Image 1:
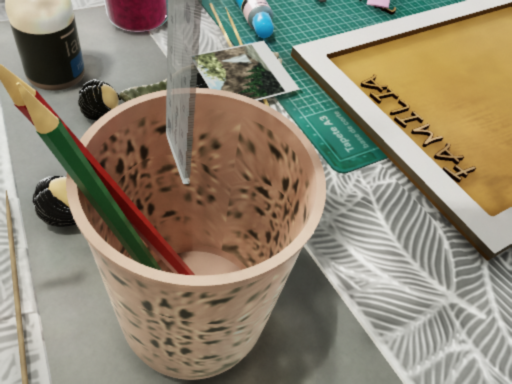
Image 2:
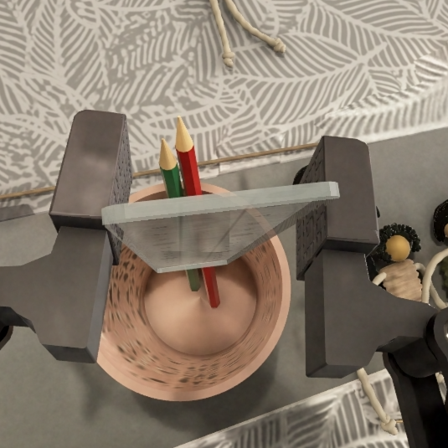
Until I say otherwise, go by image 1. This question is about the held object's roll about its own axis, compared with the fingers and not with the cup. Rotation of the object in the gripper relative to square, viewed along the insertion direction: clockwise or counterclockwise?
Counterclockwise

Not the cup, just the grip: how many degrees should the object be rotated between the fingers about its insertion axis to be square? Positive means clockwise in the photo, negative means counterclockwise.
12.0°

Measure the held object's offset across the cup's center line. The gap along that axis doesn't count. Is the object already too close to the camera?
No

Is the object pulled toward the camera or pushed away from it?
pushed

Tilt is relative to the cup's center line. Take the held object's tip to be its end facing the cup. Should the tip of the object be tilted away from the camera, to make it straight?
Yes

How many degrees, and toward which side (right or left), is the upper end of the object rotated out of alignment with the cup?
1.8° to the right

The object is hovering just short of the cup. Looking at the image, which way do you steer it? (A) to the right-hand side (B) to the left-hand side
A

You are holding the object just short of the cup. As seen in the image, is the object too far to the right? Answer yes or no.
No
